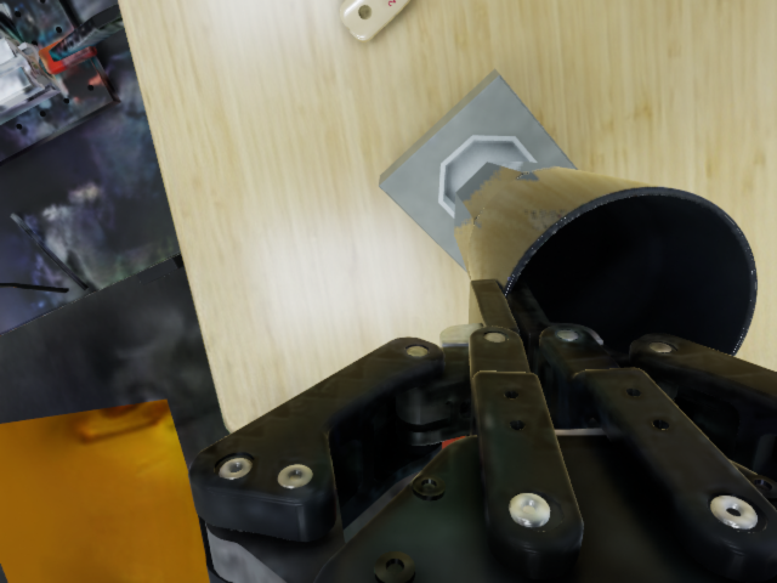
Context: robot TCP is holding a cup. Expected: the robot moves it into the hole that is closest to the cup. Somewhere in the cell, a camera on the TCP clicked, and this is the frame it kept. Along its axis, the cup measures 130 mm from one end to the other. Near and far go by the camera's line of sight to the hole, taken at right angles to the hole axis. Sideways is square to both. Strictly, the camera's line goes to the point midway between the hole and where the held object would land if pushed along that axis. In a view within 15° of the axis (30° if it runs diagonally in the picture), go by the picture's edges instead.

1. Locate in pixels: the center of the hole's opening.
[488, 184]
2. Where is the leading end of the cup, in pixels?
[502, 211]
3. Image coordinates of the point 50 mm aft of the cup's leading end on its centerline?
[536, 241]
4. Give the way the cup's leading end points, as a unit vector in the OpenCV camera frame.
[-0.09, -0.38, 0.92]
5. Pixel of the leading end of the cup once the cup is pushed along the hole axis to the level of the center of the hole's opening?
[488, 171]
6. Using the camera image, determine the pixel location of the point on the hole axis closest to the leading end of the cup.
[502, 226]
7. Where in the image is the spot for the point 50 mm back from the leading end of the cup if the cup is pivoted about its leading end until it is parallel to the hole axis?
[519, 259]
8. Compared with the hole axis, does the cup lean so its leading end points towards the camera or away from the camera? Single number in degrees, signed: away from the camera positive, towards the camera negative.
6
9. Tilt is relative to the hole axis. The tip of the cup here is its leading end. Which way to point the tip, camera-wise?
Toward the camera.
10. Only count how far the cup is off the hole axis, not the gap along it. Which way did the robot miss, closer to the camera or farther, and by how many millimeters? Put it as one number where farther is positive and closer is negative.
-8 mm
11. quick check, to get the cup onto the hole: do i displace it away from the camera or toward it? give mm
away from the camera, 8 mm
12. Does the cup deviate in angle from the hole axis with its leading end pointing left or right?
Left
